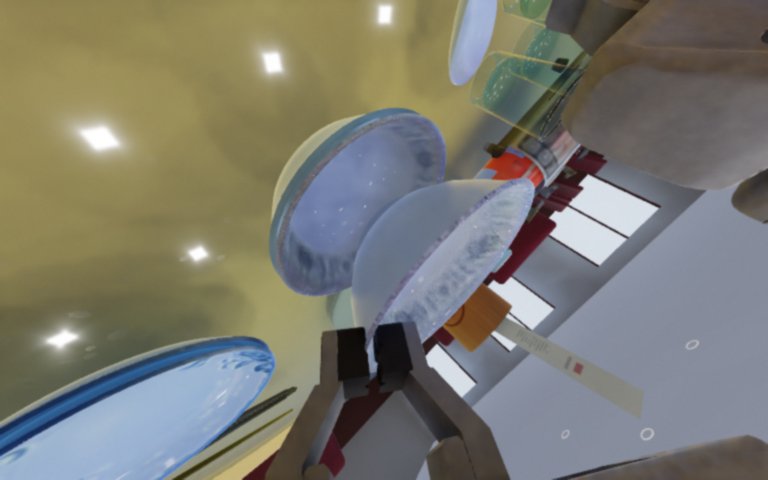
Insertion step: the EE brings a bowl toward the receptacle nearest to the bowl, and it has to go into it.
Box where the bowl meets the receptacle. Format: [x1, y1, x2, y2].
[160, 0, 530, 370]
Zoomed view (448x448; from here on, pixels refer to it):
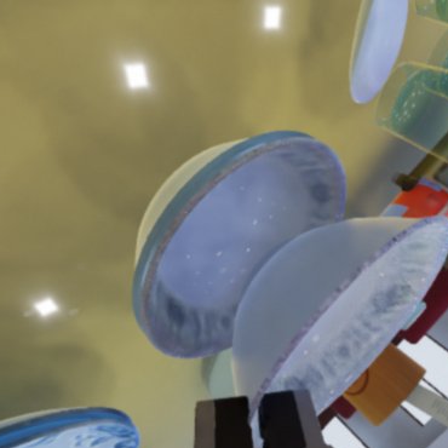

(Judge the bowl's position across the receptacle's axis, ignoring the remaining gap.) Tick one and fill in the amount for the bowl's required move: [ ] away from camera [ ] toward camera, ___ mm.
Toward camera, 11 mm

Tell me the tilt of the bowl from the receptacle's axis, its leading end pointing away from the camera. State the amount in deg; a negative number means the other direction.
6.0

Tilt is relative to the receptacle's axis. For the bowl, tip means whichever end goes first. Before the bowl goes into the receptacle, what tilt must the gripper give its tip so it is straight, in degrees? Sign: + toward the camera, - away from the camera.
+6.0°
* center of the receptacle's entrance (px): (264, 268)
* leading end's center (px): (280, 281)
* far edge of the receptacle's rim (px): (296, 295)
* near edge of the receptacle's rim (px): (194, 207)
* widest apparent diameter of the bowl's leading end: 101 px
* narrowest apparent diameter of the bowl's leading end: 53 px
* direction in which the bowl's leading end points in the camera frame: [-0.63, -0.58, 0.51]
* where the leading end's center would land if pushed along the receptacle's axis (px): (272, 274)
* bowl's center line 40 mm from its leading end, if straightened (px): (344, 336)
